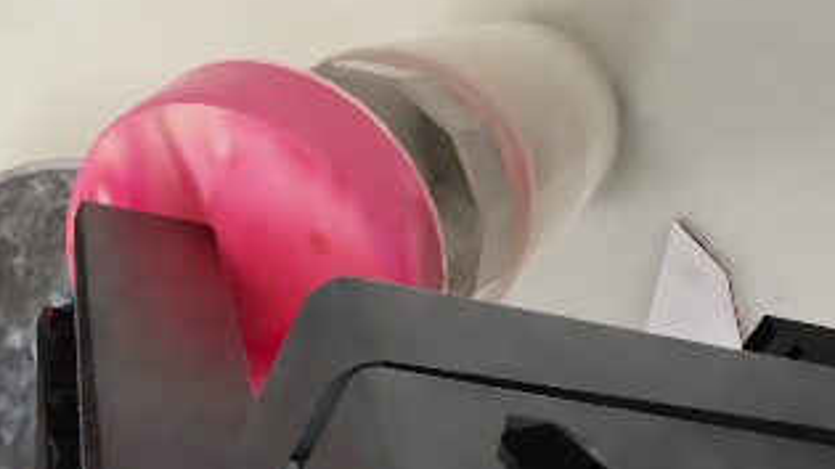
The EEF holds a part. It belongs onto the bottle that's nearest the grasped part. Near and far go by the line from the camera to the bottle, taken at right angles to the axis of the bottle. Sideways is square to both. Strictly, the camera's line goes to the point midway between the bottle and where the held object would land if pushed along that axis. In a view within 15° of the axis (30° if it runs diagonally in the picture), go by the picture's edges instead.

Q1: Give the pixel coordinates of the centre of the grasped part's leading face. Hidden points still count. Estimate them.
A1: (270, 239)

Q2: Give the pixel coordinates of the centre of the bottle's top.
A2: (337, 214)

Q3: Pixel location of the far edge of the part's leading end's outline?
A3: (138, 279)

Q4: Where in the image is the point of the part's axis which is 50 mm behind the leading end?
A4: (80, 373)

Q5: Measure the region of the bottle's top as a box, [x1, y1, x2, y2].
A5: [206, 65, 484, 364]

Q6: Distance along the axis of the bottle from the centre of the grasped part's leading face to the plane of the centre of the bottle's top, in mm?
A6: 26.9 mm

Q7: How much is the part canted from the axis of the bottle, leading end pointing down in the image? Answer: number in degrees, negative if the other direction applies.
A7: -9.8

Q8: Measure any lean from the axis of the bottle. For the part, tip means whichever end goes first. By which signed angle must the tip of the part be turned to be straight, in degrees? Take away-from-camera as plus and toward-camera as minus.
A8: +8.9°

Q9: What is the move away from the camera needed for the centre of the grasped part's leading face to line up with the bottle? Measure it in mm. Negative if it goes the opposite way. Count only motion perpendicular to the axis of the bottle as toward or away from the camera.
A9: -0.6
